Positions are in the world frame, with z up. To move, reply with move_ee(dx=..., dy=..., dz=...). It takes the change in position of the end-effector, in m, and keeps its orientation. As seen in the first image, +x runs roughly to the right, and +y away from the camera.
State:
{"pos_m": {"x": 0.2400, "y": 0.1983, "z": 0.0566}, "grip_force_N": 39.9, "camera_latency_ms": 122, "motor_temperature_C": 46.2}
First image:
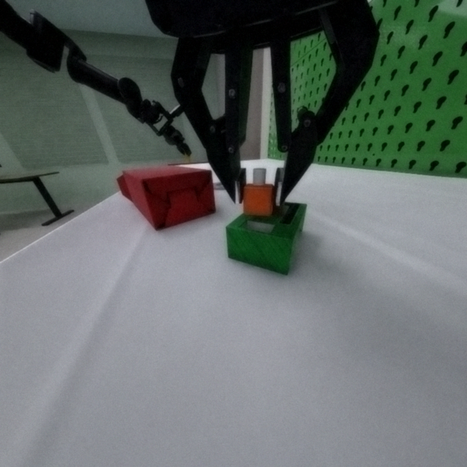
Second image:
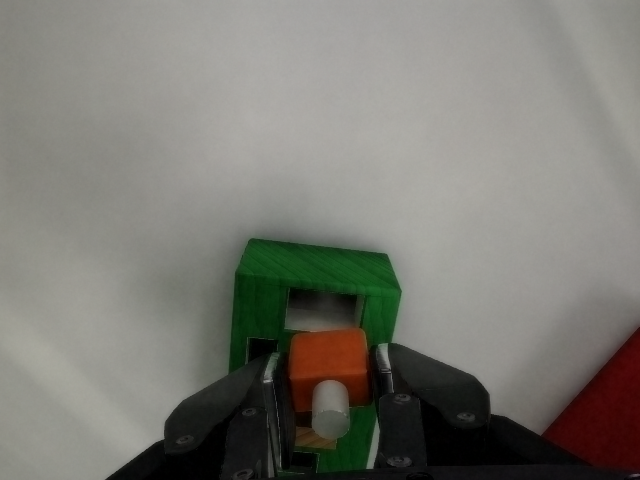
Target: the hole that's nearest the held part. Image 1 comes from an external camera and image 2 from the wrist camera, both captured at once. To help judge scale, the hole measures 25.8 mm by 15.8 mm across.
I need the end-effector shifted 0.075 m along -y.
move_ee(dx=0.0000, dy=-0.0750, dz=0.0000)
